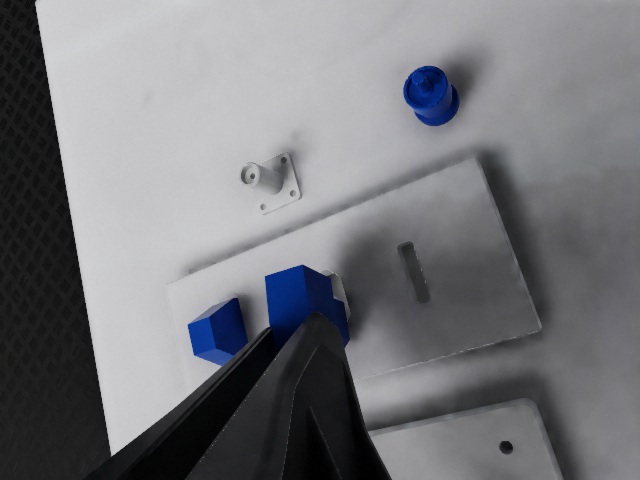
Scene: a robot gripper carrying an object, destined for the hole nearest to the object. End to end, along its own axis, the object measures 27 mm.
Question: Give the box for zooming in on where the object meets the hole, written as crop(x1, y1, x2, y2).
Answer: crop(230, 230, 400, 400)
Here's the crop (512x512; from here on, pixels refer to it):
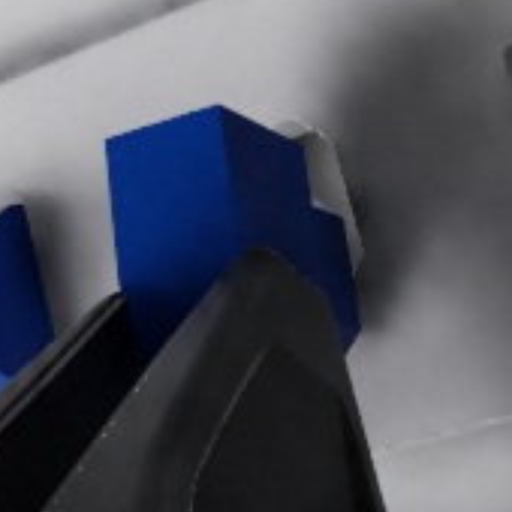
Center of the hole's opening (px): x=303, y=211
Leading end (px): x=314, y=283
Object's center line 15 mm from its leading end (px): x=241, y=260
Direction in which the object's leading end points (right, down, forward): [0.46, 0.28, 0.84]
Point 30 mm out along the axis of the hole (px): x=151, y=216
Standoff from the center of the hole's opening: 2 mm
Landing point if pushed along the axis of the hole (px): x=324, y=281
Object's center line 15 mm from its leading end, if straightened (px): x=244, y=292

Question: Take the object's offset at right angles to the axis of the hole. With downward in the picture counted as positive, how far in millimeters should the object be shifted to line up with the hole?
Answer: -7 mm

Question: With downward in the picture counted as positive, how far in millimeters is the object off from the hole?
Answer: +7 mm

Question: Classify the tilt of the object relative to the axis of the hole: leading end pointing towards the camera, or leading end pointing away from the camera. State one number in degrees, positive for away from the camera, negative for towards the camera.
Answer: -1

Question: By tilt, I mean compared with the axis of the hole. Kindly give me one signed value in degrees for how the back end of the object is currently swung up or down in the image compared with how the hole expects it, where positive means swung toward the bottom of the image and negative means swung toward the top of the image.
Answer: -11°

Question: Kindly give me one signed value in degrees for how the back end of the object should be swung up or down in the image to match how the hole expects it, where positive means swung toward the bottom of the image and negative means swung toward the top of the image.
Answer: +11°

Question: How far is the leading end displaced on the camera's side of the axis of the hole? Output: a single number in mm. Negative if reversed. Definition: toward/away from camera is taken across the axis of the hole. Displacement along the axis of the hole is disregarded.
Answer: 2

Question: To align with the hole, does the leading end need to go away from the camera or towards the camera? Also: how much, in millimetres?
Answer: 2 mm away
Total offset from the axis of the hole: 7 mm
